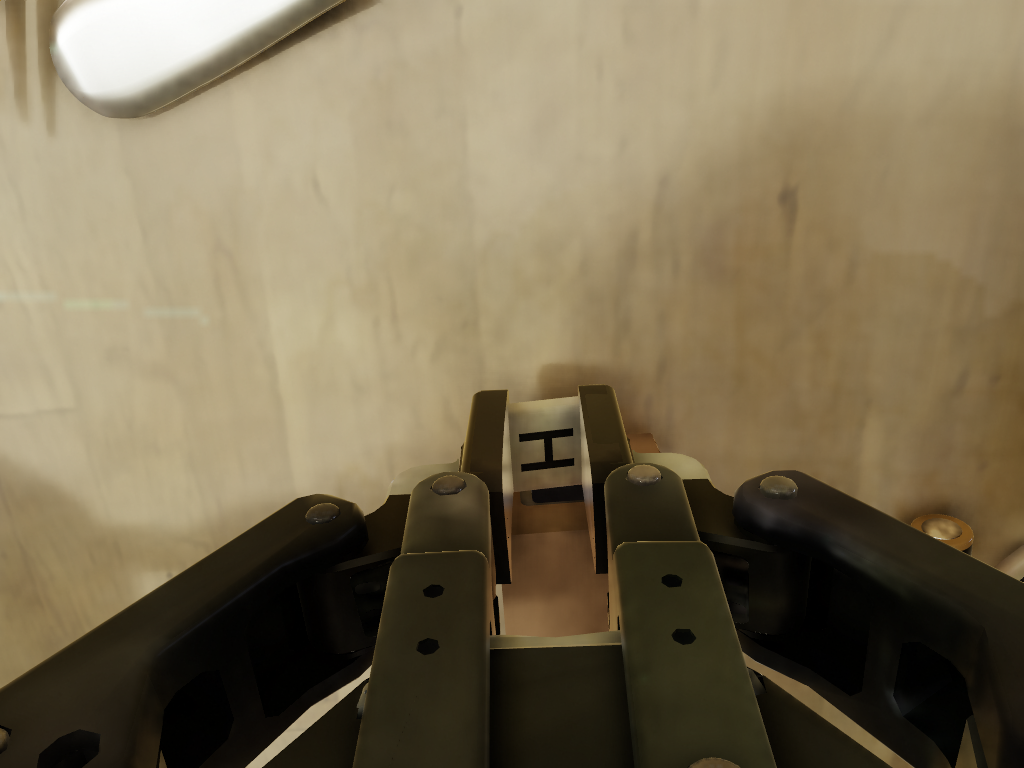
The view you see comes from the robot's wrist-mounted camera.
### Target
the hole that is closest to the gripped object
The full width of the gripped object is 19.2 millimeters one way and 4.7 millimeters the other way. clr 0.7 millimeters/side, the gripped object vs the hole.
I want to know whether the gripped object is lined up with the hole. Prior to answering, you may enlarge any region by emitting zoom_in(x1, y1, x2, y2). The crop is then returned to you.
zoom_in(410, 300, 670, 560)
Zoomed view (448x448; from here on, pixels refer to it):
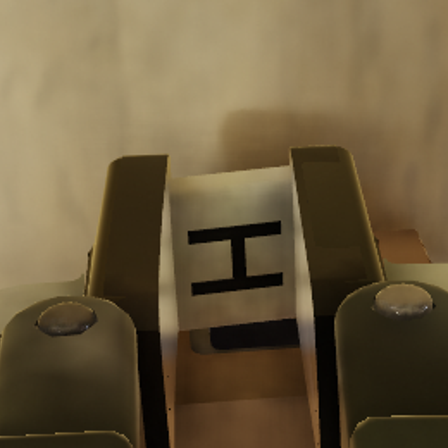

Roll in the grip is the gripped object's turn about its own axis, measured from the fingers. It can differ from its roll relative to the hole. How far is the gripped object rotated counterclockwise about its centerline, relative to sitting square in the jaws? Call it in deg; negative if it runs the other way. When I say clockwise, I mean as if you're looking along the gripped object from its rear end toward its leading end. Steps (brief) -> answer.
Across its leading end, its midline runs from [159, 327] to [310, 309]
Square in the fingers, that would run from [158, 321] to [312, 314]
So it's rolled about 8° counterclockwise
Final answer: 8

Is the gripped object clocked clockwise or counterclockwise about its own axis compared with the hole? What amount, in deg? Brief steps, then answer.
Across its leading end, its midline runs from [159, 327] to [310, 309]
Matched to the hole, that would run from [158, 324] to [311, 312]
So it's rolled about 4° counterclockwise
Final answer: counterclockwise, 4 deg

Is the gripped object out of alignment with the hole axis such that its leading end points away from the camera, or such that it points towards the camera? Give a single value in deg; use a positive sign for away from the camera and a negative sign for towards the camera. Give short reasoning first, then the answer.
If it were straight, the gripped object would be seen about 59° from end-on
It's seen about 58° from end-on
Its rear end leans 59 - 58 = 1° towards the camera, so its leading end points away from the camera
Final answer: 1

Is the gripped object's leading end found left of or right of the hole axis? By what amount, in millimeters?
left, 7.0 mm
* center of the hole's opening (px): [292, 331]
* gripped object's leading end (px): [235, 318]
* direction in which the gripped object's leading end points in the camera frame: [0.06, 0.91, 0.42]
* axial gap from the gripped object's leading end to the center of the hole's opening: 2.4 mm
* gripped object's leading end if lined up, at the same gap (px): [291, 315]
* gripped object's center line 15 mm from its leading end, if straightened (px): [229, 209]
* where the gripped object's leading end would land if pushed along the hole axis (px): [236, 334]
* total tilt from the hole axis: 1 deg
